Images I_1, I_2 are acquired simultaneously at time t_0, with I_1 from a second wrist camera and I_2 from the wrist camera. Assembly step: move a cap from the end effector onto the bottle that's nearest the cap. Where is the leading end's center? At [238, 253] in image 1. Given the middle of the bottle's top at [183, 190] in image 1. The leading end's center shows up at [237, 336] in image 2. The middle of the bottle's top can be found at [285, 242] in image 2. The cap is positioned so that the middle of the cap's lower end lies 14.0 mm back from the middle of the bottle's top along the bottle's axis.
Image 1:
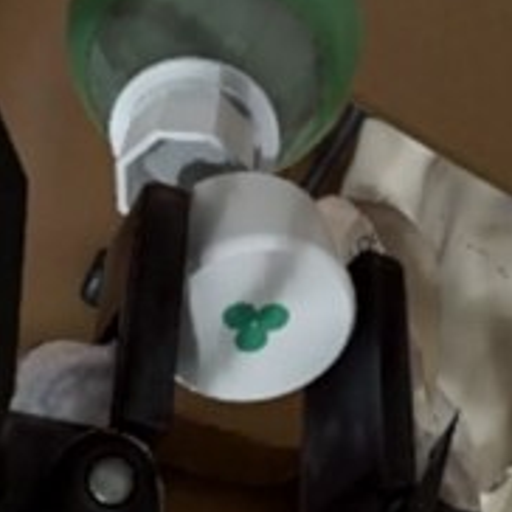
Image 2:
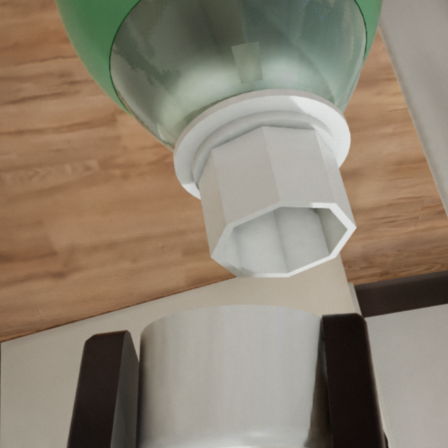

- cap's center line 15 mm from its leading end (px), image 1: [252, 311]
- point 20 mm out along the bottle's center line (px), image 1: [170, 262]
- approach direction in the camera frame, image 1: [0.03, -0.57, 0.82]
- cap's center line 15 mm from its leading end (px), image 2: [239, 434]
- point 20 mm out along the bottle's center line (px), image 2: [309, 353]
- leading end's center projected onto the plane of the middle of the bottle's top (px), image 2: [224, 260]
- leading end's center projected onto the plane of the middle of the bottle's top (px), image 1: [242, 204]
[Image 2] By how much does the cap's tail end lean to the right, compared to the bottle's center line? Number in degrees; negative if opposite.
-9
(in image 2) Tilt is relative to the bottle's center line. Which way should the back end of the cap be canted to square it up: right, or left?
It should be canted right.
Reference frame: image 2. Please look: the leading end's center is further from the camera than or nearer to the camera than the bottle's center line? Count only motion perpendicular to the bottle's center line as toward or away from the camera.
further
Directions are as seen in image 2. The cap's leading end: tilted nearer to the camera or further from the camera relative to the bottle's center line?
nearer
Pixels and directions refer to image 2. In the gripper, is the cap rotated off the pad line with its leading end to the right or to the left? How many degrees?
right, 1°
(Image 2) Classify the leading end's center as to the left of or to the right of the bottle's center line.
left
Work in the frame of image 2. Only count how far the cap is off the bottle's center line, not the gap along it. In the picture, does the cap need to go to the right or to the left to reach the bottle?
It needs to go to the right.
